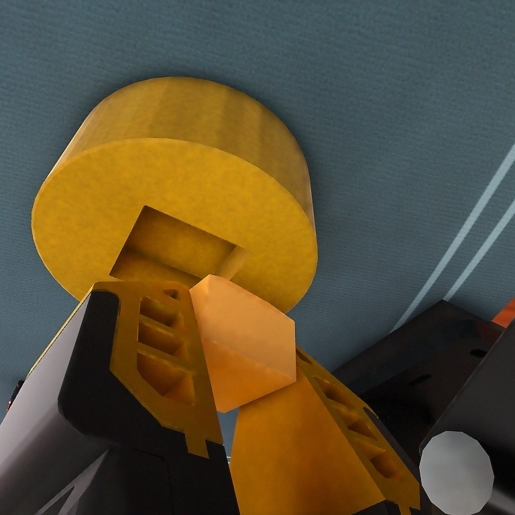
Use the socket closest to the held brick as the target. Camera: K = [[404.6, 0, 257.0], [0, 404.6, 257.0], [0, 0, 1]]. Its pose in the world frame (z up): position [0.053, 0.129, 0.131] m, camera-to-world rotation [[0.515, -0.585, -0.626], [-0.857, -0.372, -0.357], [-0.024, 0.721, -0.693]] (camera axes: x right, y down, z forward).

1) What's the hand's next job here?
Roll the held brick 10° anticlockwise, as seen from its back end. Shift the held brick 16 mm to the left. Then guide it straight in.
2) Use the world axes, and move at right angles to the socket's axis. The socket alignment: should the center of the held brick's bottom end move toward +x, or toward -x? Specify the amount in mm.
-x, 6 mm
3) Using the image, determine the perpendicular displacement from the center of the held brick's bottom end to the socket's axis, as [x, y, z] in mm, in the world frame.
[-5.6, 15.3, 0.0]
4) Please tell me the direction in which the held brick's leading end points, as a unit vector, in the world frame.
[0.03, 0.00, -1.00]
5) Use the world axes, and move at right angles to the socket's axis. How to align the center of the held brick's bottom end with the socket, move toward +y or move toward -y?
+y
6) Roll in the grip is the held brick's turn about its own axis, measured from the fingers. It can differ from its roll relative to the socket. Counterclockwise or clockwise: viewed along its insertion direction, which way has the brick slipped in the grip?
It has slipped clockwise in the grip.
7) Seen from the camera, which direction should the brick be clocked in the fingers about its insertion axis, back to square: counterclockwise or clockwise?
counterclockwise
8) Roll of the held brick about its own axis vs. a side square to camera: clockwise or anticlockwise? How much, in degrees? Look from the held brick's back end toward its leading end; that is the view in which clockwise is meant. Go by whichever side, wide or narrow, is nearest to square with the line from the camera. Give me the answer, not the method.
Clockwise, 34°
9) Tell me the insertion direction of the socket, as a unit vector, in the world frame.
[0.00, 0.00, -1.00]
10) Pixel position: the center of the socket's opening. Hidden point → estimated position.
[178, 264]
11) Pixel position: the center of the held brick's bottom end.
[222, 308]
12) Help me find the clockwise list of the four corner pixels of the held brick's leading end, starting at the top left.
[161, 309], [213, 268], [283, 308], [229, 341]
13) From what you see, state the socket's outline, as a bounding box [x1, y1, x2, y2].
[108, 204, 253, 309]
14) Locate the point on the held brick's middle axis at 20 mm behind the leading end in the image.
[215, 367]
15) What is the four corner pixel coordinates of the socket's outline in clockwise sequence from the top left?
[144, 204], [253, 252], [204, 309], [108, 275]
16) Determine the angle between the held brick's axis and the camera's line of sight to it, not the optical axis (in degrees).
55°
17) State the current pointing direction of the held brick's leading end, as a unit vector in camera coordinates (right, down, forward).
[0.04, -0.74, 0.68]
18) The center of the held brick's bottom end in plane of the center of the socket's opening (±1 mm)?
No
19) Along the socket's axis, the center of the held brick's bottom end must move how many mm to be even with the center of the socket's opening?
16 mm
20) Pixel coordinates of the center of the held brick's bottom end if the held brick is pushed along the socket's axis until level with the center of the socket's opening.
[226, 271]
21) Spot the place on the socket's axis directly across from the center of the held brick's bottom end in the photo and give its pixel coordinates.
[170, 301]
